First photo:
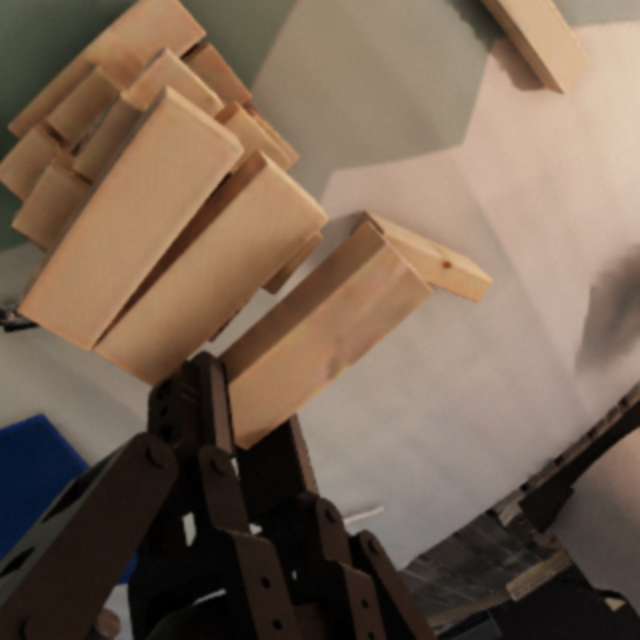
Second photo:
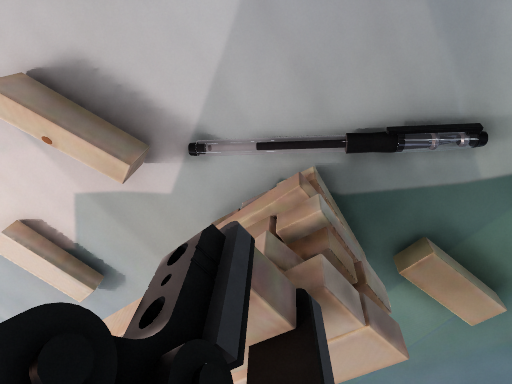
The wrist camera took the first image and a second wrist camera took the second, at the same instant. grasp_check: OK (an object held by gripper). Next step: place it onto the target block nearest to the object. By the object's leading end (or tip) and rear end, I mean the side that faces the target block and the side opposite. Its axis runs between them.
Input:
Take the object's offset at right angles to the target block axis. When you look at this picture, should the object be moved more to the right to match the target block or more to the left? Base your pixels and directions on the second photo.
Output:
right

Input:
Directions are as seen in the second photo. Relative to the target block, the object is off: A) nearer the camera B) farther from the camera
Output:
A

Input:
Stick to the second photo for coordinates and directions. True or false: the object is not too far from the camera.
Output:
True

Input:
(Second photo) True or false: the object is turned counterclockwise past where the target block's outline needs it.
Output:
False

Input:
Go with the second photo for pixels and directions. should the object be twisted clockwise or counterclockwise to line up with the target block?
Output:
counterclockwise
